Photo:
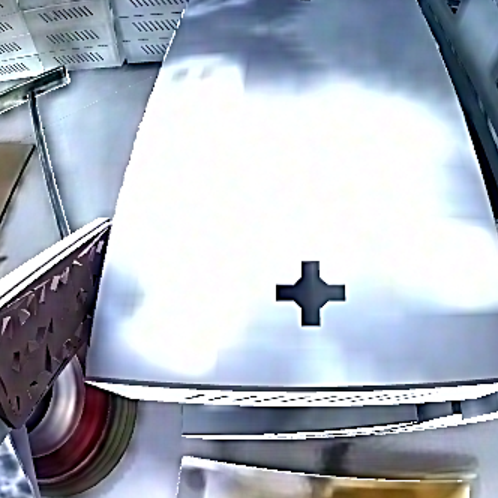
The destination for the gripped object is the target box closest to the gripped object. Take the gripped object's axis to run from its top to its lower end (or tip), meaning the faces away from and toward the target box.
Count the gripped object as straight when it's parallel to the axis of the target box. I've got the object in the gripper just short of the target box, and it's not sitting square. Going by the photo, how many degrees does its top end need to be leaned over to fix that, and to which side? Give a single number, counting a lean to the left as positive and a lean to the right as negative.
-5°
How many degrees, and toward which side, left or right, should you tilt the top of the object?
5 degrees, right
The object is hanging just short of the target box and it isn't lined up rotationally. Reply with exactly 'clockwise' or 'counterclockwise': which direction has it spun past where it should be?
clockwise
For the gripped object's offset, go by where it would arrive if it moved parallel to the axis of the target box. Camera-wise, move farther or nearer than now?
Nearer
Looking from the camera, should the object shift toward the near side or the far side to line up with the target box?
Near side
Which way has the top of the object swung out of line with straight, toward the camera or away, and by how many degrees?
Toward the camera, 2°
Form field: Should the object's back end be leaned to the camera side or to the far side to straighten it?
The back end should be leaned 2° to the far side.
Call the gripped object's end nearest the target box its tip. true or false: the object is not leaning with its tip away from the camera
false
